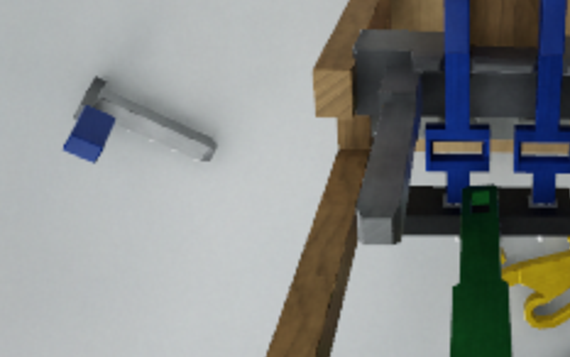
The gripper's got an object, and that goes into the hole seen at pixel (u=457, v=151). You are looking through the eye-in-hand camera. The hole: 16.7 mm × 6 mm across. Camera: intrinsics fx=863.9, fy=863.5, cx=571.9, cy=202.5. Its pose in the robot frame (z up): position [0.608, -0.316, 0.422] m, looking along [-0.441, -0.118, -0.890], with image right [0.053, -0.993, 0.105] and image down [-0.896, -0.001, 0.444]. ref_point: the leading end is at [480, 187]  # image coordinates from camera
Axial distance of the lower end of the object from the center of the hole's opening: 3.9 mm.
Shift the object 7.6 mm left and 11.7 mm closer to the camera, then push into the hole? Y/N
No. Tilt the object's rear end 6° closer to the camera, pivoting on its leading end. Turn it 6° clockwise, as seen from its rear end. Then make that move, and push it straight in.

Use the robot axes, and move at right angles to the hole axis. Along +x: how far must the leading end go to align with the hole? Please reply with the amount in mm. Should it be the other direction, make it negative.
11.7

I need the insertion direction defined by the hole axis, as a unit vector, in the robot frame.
[0.00, 0.00, -1.00]

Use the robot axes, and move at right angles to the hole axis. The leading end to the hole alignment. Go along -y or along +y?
+y

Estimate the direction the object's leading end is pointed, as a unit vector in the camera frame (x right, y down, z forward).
[-0.09, -0.53, 0.84]

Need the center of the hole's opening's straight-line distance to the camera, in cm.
29.7 cm

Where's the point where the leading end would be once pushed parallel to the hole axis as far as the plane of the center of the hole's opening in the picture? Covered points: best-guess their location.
[480, 182]

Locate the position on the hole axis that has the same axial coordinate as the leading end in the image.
[457, 155]

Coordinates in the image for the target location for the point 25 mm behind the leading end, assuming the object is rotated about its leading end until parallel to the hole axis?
[480, 221]

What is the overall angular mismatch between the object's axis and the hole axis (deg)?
6
